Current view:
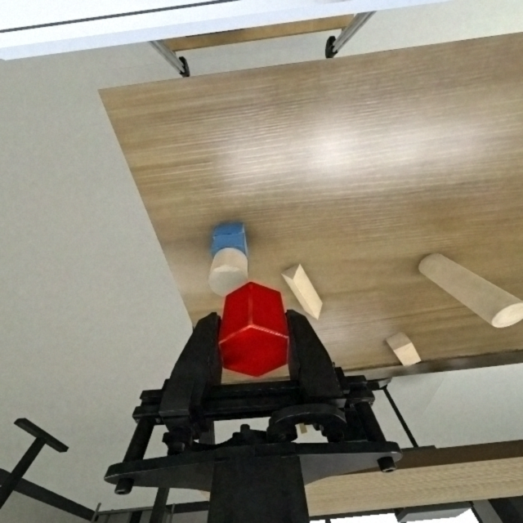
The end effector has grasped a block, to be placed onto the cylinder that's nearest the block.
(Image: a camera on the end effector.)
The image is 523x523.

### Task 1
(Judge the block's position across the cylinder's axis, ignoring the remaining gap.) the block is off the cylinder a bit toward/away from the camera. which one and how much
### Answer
away, 9.1 mm

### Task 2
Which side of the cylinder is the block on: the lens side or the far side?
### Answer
the far side

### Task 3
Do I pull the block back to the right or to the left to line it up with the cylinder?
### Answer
left

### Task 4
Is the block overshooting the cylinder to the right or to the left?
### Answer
right

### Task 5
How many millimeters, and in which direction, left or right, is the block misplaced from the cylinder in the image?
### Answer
20.2 mm, right

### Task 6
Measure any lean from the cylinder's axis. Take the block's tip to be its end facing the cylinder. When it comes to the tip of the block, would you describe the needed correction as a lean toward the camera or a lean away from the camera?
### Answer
Toward

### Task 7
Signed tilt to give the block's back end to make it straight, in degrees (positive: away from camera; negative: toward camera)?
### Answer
+2°

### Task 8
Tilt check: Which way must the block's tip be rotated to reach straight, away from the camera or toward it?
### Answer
The tip must be rotated 2° toward the camera.
